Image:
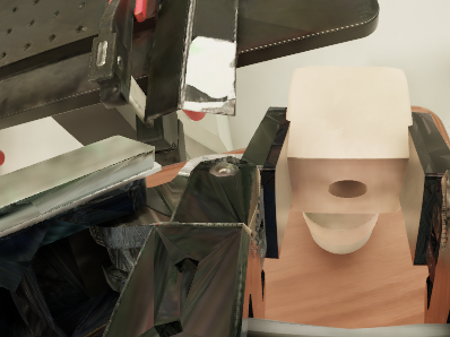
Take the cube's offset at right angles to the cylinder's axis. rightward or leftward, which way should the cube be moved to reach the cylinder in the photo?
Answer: leftward

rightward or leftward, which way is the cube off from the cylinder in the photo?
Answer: rightward

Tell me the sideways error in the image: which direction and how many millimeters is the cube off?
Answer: Right, 2 mm

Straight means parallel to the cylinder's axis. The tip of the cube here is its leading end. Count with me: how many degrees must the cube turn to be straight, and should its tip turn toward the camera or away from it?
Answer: 9.2 degrees, away from the camera.
